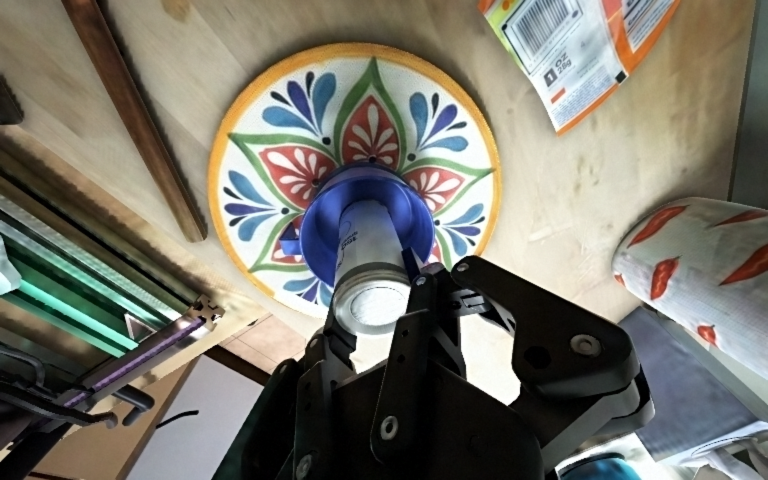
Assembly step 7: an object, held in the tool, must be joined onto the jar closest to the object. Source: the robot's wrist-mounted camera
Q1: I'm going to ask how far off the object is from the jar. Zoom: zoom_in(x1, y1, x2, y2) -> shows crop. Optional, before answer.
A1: zoom_in(300, 170, 480, 350)
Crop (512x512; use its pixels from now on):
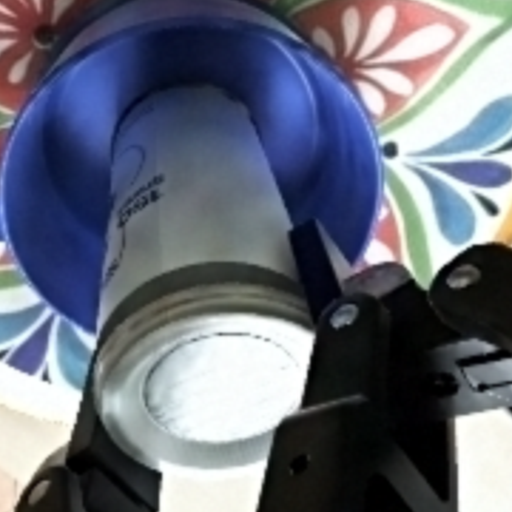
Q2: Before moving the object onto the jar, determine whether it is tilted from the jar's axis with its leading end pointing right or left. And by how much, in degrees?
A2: right, 0.8°
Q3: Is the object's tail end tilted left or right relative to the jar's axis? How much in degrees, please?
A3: left, 0.8°
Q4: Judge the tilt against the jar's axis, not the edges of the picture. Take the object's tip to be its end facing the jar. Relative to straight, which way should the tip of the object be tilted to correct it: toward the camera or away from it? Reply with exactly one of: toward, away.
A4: away
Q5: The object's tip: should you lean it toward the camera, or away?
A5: away
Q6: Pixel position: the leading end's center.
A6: x=223, y=380
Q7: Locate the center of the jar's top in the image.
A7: x=217, y=362
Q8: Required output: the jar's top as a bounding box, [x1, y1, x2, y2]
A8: [94, 261, 334, 448]
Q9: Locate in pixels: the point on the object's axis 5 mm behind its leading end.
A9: x=225, y=400
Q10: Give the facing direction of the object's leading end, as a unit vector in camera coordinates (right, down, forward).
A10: [-0.11, -0.55, 0.83]
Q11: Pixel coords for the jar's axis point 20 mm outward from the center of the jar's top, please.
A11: x=227, y=439
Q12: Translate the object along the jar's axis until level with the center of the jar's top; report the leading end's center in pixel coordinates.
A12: x=220, y=361
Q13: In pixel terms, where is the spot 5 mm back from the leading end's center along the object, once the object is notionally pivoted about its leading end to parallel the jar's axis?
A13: x=225, y=398
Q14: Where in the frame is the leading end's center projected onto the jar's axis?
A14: x=219, y=382
